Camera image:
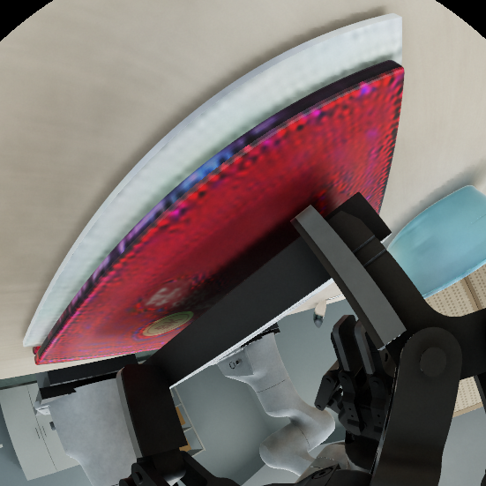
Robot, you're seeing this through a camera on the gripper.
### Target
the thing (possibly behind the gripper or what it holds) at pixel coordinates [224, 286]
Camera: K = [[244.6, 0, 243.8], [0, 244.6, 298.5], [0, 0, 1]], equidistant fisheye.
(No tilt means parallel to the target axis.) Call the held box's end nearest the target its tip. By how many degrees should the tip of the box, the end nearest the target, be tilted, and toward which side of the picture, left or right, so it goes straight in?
8° to the right
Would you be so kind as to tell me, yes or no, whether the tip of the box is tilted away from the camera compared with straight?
No
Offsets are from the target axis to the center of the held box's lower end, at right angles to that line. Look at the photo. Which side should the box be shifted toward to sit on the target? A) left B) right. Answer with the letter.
A
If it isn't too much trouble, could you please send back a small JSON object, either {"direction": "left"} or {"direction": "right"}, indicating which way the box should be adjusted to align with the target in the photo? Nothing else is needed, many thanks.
{"direction": "left"}
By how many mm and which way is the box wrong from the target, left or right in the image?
8.4 mm right
